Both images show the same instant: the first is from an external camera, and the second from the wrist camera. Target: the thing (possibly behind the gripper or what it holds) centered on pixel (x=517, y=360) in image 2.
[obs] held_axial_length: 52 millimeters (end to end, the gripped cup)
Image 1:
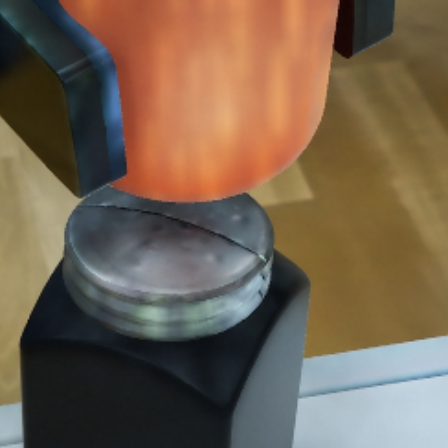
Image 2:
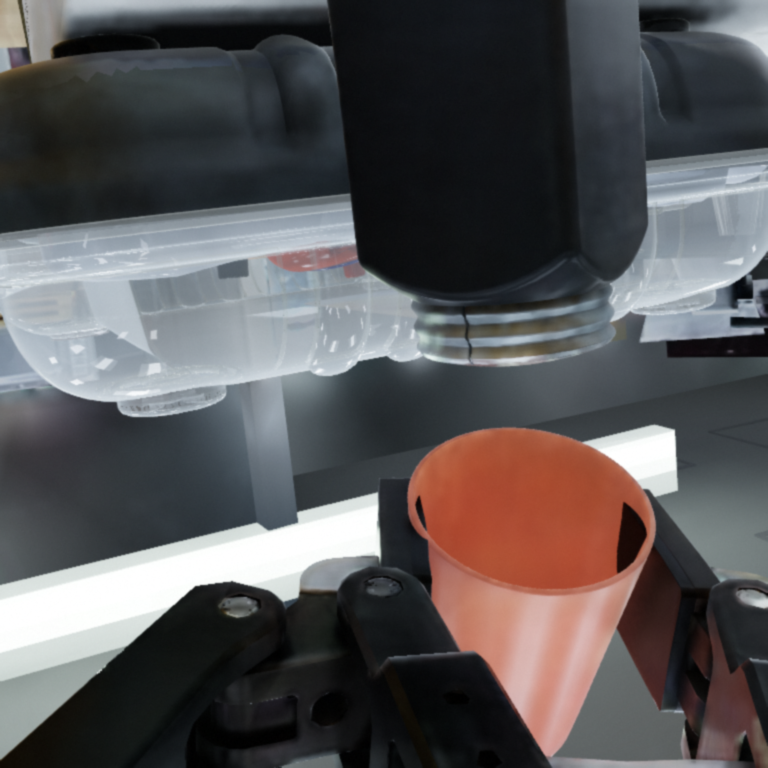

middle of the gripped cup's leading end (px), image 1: (176, 77)
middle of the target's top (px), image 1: (164, 211)
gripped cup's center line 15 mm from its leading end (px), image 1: (188, 11)
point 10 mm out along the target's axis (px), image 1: (164, 154)
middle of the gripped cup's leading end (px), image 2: (531, 499)
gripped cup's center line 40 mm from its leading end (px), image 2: (502, 662)
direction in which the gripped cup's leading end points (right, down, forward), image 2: [0.05, -0.83, -0.55]
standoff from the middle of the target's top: 23.4 mm
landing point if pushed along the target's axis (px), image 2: (520, 358)
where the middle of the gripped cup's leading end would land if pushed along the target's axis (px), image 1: (175, 215)

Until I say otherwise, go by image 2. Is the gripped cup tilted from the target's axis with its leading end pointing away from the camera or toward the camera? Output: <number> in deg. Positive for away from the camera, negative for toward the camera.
-22

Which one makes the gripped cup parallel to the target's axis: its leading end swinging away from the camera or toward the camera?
away

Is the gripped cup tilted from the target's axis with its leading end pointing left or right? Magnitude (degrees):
right, 11°

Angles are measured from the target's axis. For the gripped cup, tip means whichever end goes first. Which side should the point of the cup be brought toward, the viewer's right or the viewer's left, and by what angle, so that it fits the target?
The viewer's left, 11°

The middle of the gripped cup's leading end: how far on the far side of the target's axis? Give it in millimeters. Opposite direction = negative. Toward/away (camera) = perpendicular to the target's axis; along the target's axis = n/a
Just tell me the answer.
1.8

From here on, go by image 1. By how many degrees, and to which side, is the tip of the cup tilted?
6° to the left

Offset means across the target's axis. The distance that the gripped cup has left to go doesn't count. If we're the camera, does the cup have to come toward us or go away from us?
away from us
